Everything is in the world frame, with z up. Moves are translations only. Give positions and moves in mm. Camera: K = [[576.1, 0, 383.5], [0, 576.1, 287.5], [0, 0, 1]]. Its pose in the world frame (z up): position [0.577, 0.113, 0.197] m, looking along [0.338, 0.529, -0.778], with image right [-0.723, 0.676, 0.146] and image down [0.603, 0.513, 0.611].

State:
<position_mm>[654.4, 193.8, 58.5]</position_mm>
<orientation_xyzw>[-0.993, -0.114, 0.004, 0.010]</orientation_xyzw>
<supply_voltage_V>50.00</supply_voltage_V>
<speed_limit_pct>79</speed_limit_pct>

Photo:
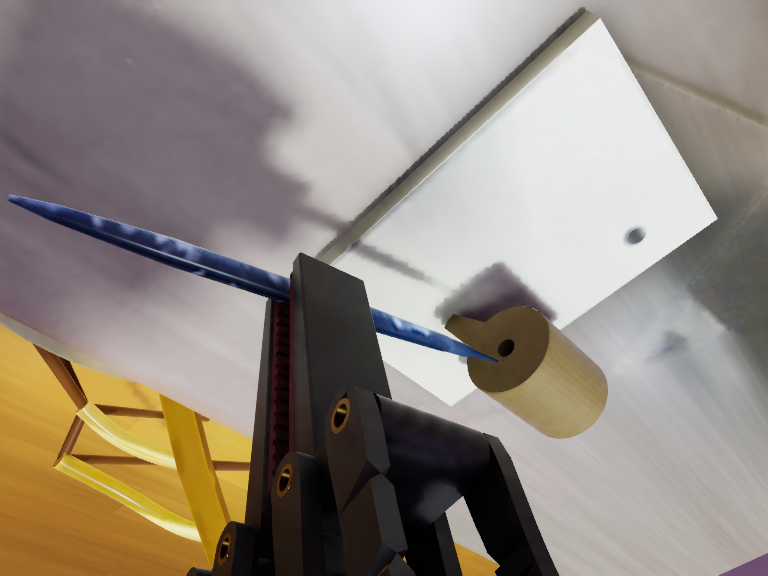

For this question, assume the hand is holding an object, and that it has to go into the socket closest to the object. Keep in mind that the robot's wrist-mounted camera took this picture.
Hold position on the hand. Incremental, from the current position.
[0.0, 0.0, 0.0]

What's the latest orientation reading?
[-0.993, -0.114, 0.004, 0.010]

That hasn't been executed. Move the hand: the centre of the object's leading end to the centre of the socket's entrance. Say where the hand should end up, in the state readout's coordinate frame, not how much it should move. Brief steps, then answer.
Now at [654.4, 193.8, 58.5]
Move by [-4.5, 2.3, -5.1]
x: 654.4 - 4.5 = 649.9
y: 193.8 + 2.3 = 196.1
z: 58.5 - 5.1 = 53.4
So: [649.9, 196.1, 53.4]
